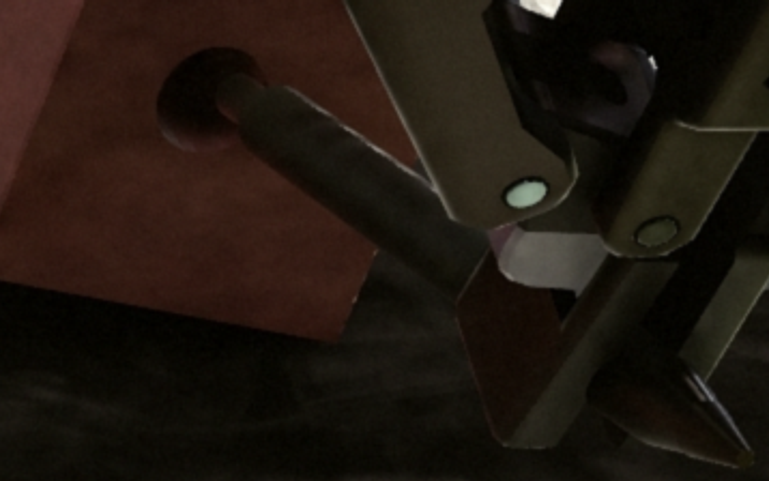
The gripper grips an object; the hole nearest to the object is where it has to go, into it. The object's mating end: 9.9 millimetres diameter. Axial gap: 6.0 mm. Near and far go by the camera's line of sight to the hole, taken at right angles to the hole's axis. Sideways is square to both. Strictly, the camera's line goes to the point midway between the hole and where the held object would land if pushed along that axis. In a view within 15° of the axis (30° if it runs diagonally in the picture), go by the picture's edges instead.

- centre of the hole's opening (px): (212, 100)
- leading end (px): (236, 95)
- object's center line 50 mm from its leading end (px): (389, 204)
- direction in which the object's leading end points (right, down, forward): [-0.38, -0.32, 0.87]
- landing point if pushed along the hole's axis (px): (220, 74)
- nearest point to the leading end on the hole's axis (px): (227, 121)
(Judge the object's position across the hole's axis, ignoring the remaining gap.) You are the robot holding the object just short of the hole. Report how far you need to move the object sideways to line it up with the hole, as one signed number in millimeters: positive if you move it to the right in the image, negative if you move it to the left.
-2.9 mm
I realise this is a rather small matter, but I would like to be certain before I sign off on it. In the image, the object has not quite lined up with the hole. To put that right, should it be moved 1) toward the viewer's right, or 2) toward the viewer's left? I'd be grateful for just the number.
2
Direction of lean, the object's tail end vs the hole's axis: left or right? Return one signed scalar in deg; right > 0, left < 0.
8
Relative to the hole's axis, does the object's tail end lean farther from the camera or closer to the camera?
closer
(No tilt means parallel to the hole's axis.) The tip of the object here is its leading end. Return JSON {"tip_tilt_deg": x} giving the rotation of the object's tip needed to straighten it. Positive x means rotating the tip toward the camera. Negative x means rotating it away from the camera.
{"tip_tilt_deg": 9}
